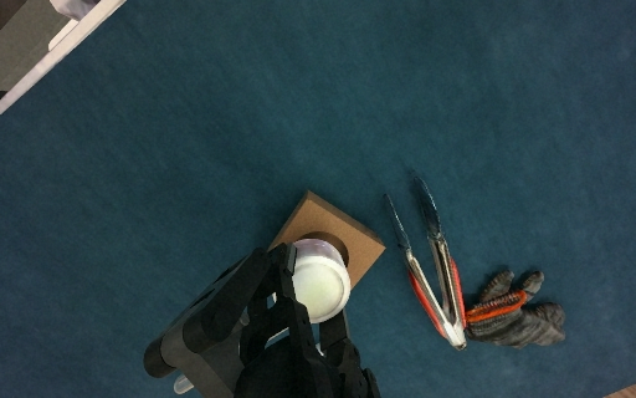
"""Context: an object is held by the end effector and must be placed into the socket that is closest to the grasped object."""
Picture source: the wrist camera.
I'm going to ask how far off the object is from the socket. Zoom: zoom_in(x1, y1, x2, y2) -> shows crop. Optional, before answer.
zoom_in(230, 170, 380, 320)
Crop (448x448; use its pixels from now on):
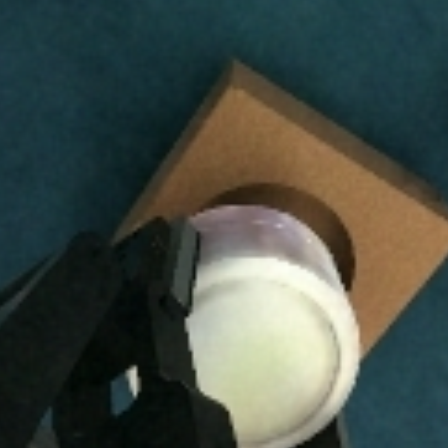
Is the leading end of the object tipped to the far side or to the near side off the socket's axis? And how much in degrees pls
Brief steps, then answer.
If it were straight, the object would be seen about 34° from end-on
It's seen about 32° from end-on
Its rear end leans 34 - 32 = 2° to the near side, so its leading end points to the far side
Answer: Far side, 2°
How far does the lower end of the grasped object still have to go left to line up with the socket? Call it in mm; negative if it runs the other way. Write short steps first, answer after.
Leading end at [239, 296], socket at [263, 268]
Gap along the axis ≈ 20.0 mm
Pushed straight in, it lands at [239, 260]
Its miss has a component of 24.1 px left
Scale that way ≈ 3.05 px/mm
Offset = 24.1 / 3.05 = 7.9 mm
Answer: -7.9
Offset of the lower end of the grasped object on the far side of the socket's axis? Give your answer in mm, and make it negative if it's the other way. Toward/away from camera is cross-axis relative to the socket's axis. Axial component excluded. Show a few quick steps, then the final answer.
Leading end at [239, 296], socket at [263, 268]
Gap along the axis ≈ 20.0 mm
Pushed straight in, it lands at [239, 260]
Its miss has a component of 8.7 px to the near side
Scale that way ≈ 2.72 px/mm
Offset = 8.7 / 2.72 = 3.2 mm
Answer: -3.2
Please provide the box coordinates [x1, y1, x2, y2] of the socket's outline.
[172, 183, 354, 346]
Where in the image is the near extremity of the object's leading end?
[236, 203]
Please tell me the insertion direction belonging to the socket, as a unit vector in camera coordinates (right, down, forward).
[-0.03, -0.28, 0.96]
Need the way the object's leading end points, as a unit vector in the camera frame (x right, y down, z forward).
[-0.09, -0.23, 0.97]
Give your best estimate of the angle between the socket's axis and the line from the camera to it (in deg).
32°
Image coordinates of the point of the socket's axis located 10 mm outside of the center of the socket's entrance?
[264, 285]
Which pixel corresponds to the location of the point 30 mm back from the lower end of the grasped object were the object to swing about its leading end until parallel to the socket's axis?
[238, 366]
